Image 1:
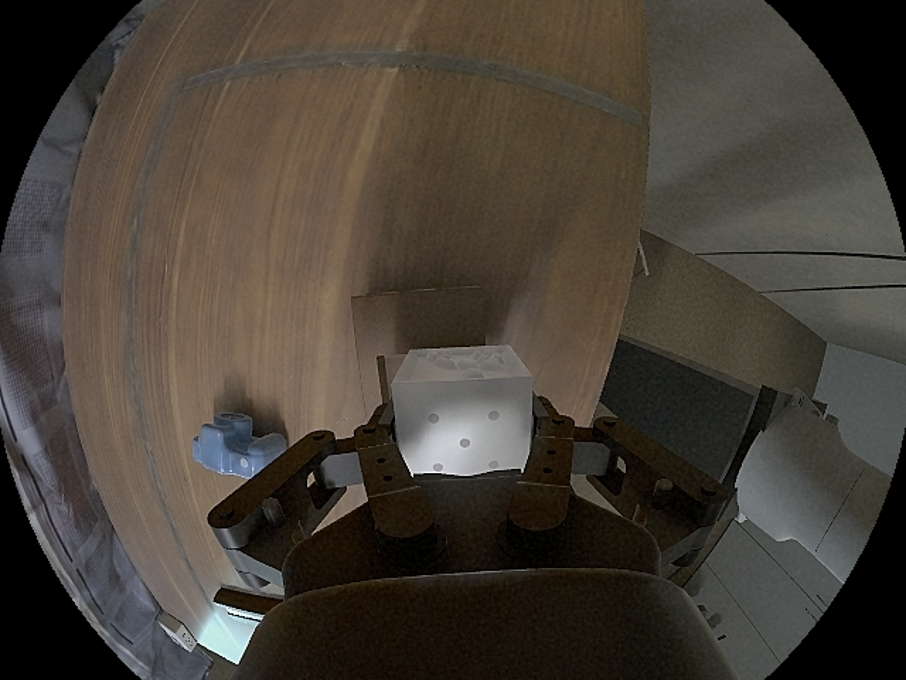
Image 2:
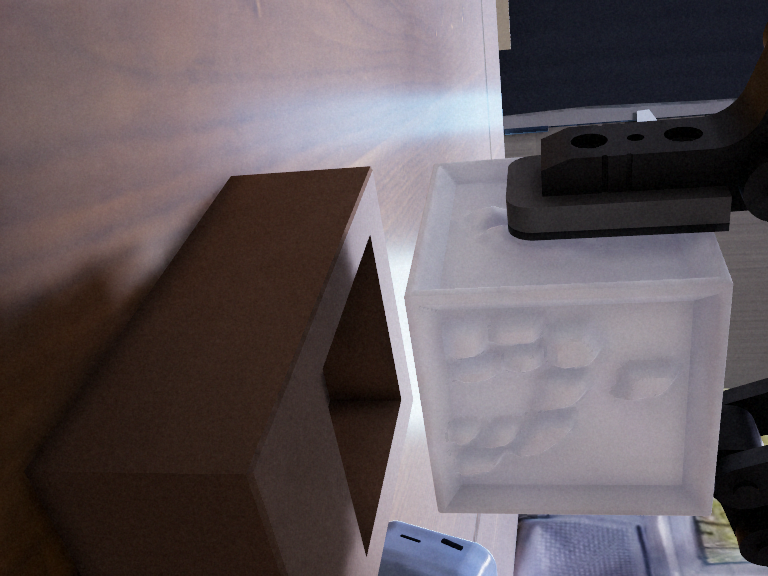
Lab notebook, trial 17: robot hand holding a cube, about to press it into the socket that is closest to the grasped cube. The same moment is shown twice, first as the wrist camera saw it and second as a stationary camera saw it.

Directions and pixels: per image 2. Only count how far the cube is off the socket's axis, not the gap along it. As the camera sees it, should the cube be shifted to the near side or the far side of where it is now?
the far side

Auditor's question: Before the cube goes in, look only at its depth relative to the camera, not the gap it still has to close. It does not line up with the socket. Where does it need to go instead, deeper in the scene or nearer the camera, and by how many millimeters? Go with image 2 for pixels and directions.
Deeper in the scene, 20.0 mm

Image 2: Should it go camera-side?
No.

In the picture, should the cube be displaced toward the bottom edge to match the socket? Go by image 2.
Yes

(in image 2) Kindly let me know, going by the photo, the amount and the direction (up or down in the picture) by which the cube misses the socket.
Up, 12.9 mm

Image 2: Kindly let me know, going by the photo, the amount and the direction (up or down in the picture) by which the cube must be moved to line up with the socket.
Down, 12.9 mm
